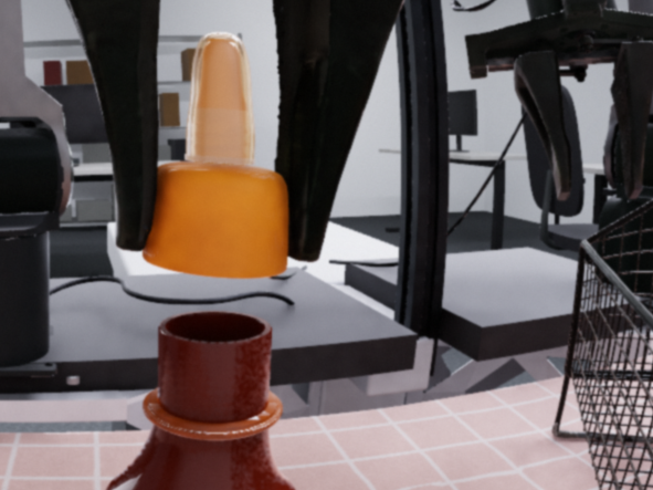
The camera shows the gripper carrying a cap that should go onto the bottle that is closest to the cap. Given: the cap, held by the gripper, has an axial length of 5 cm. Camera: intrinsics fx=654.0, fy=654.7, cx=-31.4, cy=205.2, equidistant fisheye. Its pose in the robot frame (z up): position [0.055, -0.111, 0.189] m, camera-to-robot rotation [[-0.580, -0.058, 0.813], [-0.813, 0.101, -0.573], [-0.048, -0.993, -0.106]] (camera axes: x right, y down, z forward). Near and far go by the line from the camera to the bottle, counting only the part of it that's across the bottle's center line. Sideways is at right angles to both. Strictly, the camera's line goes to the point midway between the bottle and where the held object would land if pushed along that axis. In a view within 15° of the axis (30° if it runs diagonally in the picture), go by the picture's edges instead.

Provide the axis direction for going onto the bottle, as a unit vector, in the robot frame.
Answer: [0.00, 0.00, -1.00]
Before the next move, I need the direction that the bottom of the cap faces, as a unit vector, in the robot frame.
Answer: [0.05, 0.06, -1.00]
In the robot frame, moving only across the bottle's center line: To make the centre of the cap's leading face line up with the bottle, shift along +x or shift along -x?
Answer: -x
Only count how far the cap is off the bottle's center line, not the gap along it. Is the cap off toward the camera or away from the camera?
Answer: away from the camera
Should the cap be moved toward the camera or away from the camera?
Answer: toward the camera
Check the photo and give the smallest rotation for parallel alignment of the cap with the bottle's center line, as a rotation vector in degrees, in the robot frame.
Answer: [-4, 3, 0]
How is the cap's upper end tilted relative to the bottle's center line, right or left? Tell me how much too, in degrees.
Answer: right, 5°
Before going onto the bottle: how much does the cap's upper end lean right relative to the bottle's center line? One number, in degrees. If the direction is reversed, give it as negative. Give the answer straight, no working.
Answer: +5
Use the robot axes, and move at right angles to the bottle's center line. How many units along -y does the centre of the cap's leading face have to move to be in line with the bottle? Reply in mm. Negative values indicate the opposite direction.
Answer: -4.1
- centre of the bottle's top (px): (215, 325)
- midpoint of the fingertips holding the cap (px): (214, 247)
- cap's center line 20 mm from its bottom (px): (221, 170)
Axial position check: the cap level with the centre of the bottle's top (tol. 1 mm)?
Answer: no
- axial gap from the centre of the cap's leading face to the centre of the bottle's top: 12.6 mm
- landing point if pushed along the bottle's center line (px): (212, 318)
